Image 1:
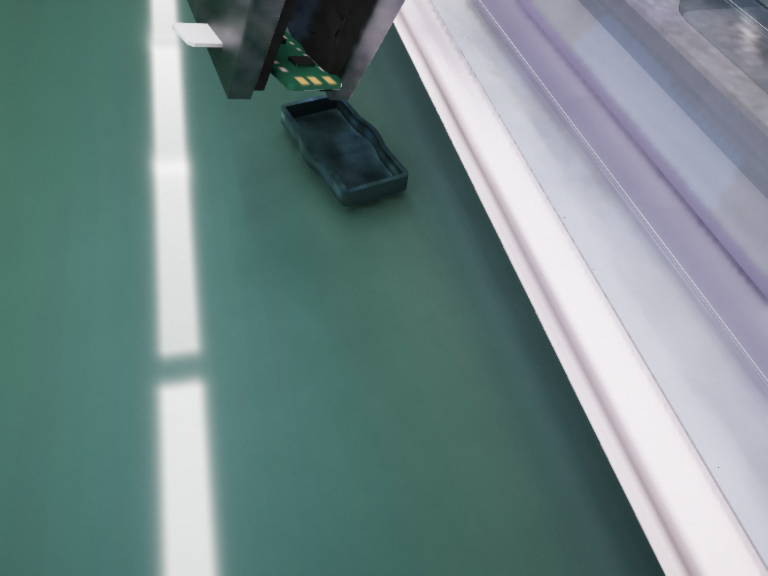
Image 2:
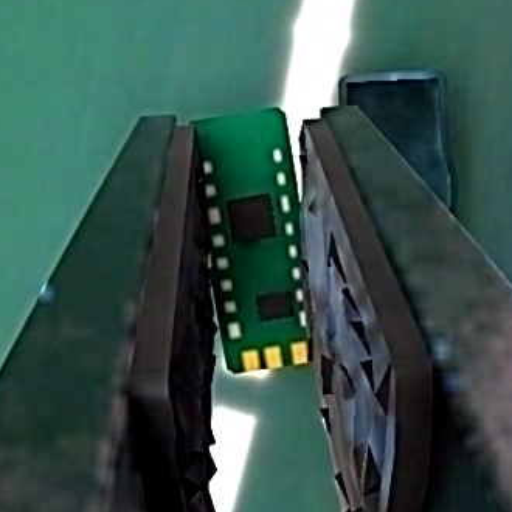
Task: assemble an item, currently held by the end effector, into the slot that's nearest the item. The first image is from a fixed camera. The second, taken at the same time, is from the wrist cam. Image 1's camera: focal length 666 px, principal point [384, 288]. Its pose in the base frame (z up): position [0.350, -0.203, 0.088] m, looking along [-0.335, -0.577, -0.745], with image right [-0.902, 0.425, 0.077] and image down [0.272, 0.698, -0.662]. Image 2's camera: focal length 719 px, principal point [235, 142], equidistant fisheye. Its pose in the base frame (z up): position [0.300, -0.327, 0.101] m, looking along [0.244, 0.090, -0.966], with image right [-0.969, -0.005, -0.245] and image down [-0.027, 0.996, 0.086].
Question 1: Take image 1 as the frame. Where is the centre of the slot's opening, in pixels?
[342, 138]

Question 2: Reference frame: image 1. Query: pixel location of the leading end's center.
[275, 52]

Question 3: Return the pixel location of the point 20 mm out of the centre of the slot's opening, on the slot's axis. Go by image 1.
[345, 52]

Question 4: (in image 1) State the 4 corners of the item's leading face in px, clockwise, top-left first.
[210, 17], [263, 19], [343, 89], [289, 91]

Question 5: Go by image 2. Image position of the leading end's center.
[255, 242]

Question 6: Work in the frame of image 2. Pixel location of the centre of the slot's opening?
[397, 192]

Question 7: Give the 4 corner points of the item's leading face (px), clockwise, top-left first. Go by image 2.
[184, 122], [284, 105], [323, 355], [227, 371]

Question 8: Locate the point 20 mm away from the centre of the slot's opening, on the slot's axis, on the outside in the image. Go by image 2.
[392, 219]

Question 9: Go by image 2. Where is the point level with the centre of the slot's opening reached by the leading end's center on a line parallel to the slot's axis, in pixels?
[292, 205]

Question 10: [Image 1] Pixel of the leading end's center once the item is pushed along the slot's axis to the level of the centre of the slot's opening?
[280, 160]

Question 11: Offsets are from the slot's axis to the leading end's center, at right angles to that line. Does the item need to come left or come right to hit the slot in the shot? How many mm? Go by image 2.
Right, 14.8 mm

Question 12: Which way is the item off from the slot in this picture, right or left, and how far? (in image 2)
Left, 14.8 mm

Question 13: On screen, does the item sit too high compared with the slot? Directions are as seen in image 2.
No

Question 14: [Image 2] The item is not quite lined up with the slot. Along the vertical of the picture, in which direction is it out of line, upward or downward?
Downward

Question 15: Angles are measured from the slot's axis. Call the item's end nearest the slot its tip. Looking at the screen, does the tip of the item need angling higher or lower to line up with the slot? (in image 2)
Higher

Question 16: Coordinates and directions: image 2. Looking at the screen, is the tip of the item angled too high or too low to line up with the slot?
Too low

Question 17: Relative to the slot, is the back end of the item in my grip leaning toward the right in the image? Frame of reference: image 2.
Yes
